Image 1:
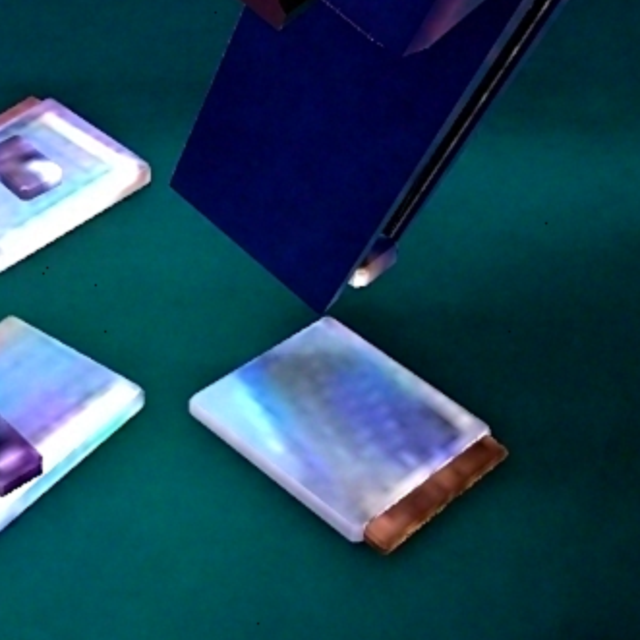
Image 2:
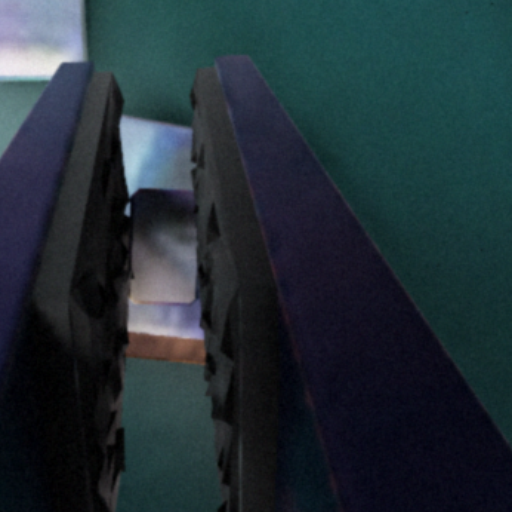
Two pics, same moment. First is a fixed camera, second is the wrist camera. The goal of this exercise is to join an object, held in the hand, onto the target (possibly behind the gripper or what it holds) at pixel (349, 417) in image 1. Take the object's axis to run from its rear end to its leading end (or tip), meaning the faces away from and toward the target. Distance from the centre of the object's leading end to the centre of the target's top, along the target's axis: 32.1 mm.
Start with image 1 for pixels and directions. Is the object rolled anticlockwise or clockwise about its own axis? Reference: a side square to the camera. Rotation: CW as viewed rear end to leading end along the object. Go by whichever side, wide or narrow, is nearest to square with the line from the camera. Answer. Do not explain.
Clockwise
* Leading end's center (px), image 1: [339, 250]
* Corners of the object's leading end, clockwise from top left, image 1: [279, 241], [321, 212], [400, 258], [359, 290]
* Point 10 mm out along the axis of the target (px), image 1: [354, 368]
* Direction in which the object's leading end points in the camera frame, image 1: [0.00, 0.72, 0.70]
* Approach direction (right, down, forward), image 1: [0.01, 0.72, 0.70]
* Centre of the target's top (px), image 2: [180, 245]
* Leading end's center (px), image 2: [165, 245]
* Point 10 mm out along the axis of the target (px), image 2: [181, 252]
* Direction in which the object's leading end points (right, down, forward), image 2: [-0.01, -0.14, 0.99]
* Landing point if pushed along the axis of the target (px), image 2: [167, 226]
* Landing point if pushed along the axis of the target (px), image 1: [323, 415]
